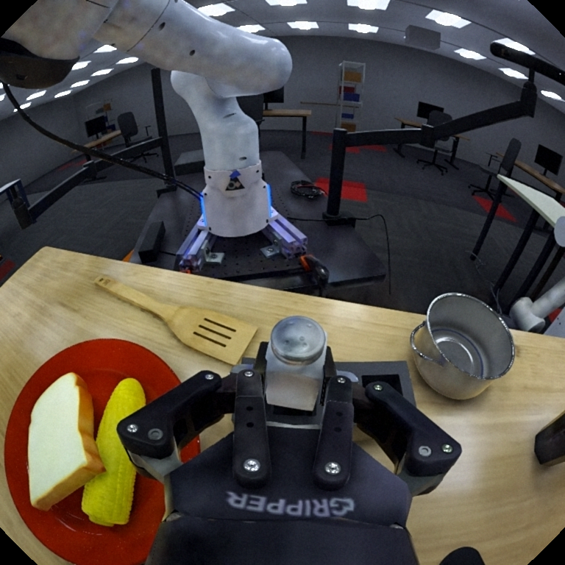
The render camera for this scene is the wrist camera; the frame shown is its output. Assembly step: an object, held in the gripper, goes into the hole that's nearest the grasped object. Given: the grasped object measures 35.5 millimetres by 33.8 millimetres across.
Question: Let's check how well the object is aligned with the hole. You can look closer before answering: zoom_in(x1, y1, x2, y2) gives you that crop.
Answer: zoom_in(220, 310, 360, 450)
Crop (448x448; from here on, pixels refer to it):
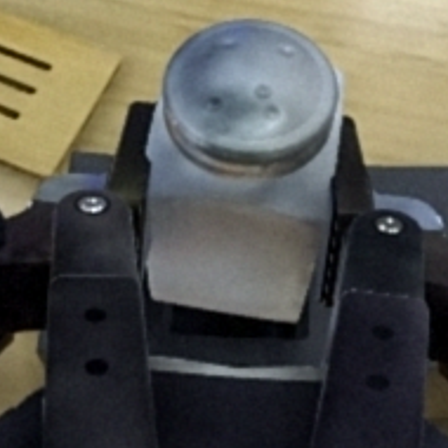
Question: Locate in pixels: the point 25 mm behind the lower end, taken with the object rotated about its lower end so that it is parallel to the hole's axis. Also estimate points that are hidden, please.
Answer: (240, 196)
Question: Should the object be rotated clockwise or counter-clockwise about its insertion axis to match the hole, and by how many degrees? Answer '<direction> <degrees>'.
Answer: counter-clockwise 7.4
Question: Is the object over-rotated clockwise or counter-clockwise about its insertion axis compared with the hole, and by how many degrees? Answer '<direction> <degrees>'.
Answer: clockwise 7.4
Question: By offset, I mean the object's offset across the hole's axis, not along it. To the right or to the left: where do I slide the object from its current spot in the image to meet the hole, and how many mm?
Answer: To the right, 0.9 mm
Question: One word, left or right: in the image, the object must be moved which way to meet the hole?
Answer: right
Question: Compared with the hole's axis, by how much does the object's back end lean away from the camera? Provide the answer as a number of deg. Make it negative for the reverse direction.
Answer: -0.3
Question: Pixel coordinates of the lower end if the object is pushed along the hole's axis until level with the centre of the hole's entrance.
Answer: (235, 260)
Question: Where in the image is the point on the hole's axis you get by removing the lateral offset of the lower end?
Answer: (239, 255)
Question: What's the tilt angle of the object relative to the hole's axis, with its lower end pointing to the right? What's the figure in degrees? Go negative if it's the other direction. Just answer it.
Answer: -0.2
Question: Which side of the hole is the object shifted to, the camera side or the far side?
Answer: The far side, 2.5 mm.
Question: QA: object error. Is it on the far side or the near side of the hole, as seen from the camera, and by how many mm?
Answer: Far side, 2.5 mm
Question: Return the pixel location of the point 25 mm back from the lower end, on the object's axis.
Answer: (241, 197)
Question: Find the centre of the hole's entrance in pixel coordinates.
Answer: (238, 269)
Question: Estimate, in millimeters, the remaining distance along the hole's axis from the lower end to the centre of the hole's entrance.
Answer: 8.2 mm
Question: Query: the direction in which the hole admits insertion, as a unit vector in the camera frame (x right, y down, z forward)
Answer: [0.00, 0.75, 0.66]
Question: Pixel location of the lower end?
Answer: (236, 246)
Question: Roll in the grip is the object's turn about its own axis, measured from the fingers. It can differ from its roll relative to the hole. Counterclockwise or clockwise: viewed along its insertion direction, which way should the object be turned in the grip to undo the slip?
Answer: It should be turned counterclockwise in the grip.
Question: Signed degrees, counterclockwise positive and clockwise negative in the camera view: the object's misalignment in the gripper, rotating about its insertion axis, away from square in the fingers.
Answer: -6.5°
